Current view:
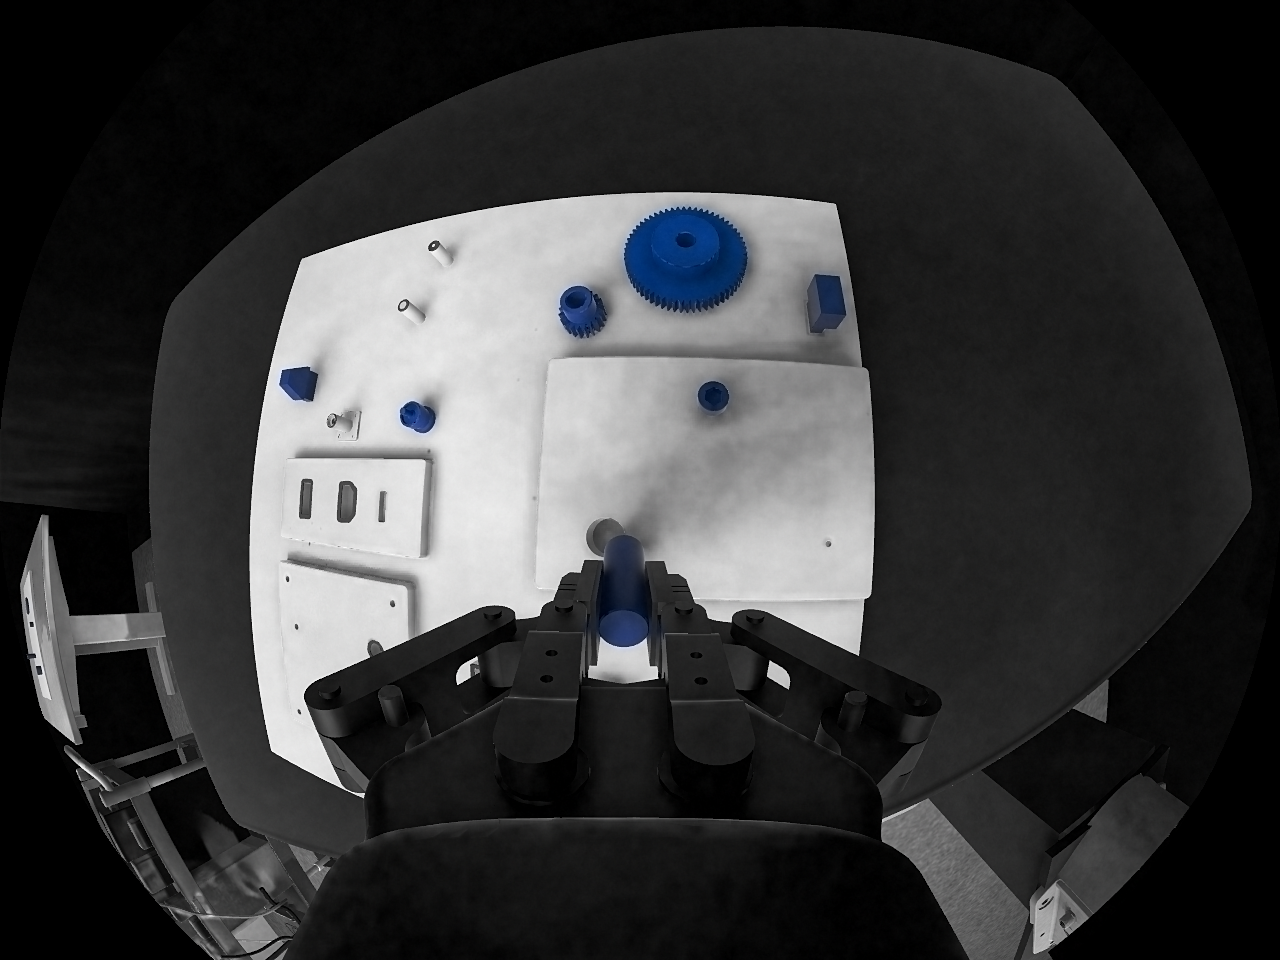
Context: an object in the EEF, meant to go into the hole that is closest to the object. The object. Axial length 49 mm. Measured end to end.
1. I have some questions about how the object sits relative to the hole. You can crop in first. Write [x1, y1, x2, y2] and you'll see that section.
[490, 460, 720, 690]
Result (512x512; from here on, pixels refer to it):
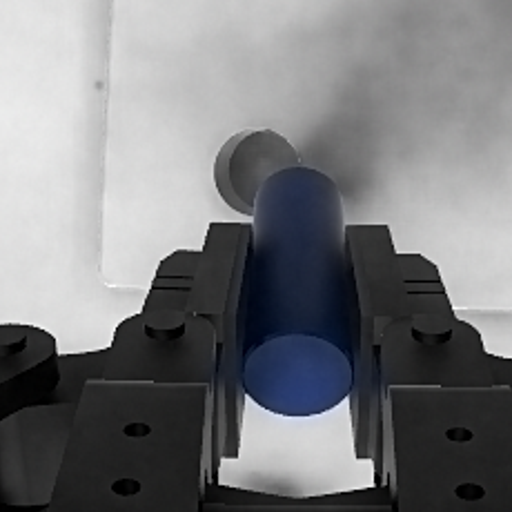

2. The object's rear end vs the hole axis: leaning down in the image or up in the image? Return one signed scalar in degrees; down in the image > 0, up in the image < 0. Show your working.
Leading end at x=298, y=205
30 mm back along its center line: x=298, y=299
If it were straight, that would be at x=272, y=216
The difference has a component of 85.3 px down in the image
At about 6.4 px/mm, that's 85.3 / 6.4 = 13.3 mm
Its rear end leans asin(13.3 / 30) = 26° that way, so its leading end points up in the image
Final answer: 26

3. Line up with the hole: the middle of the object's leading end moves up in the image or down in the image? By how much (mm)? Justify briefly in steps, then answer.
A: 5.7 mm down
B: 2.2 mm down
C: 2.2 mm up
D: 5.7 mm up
Leading end at x=298, y=205, hole at x=257, y=172
Gap along the axis ≈ 7.6 mm
Pushed straight in, it lands at x=304, y=202
Its miss has a component of 30.0 px down in the image
Scale that way ≈ 5.22 px/mm
Offset = 30.0 / 5.22 = 5.7 mm
Final answer: D

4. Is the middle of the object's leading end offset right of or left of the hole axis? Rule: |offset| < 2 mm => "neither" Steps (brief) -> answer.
Leading end at x=298, y=205, hole at x=257, y=172
Gap along the axis ≈ 7.6 mm
Pushed straight in, it lands at x=304, y=202
Its miss has a component of 46.7 px right
Scale that way ≈ 5.18 px/mm
Offset = 46.7 / 5.18 = 9.0 mm
Final answer: right

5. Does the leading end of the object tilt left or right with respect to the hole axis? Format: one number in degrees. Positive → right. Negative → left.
-7

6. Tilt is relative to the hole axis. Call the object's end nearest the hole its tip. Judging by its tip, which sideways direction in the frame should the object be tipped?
Right

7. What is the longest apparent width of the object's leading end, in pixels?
89

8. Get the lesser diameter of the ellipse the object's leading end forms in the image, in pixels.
76

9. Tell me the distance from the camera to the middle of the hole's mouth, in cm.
18.9 cm

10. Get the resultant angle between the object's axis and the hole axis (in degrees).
27
